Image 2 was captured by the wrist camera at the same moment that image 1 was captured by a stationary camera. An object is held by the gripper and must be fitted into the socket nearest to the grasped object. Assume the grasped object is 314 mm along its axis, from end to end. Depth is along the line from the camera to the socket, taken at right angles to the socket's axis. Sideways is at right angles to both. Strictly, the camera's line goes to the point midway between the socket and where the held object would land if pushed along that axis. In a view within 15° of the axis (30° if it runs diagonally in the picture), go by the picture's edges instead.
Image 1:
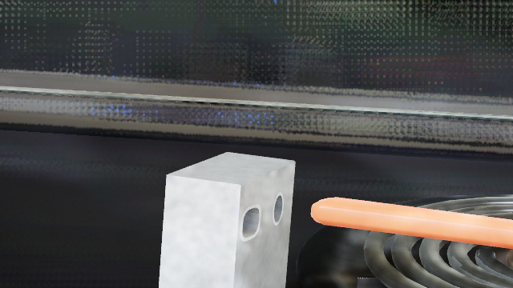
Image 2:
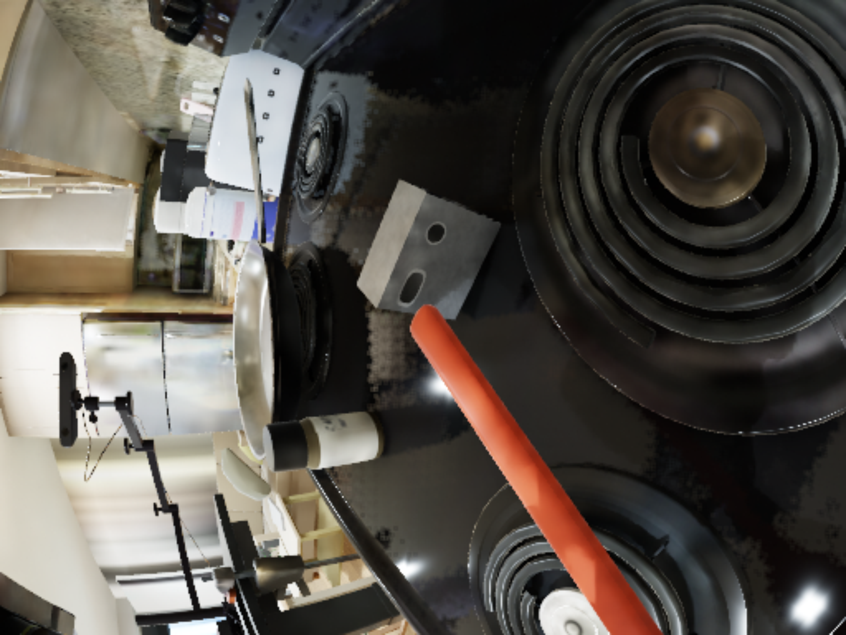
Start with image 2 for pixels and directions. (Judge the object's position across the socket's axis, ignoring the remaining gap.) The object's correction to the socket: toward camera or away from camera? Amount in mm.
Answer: Away from camera, 6 mm.
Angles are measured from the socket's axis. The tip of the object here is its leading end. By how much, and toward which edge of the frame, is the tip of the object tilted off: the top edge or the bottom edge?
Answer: 8° toward the top edge
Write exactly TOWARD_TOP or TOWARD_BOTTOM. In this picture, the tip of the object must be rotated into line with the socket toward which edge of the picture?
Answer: TOWARD_BOTTOM
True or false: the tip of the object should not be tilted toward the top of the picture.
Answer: True
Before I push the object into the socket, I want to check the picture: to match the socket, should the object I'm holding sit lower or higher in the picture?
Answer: higher
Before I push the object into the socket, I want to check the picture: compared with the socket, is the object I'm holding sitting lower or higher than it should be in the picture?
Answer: lower
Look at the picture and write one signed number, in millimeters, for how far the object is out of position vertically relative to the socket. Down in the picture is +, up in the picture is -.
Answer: +7 mm
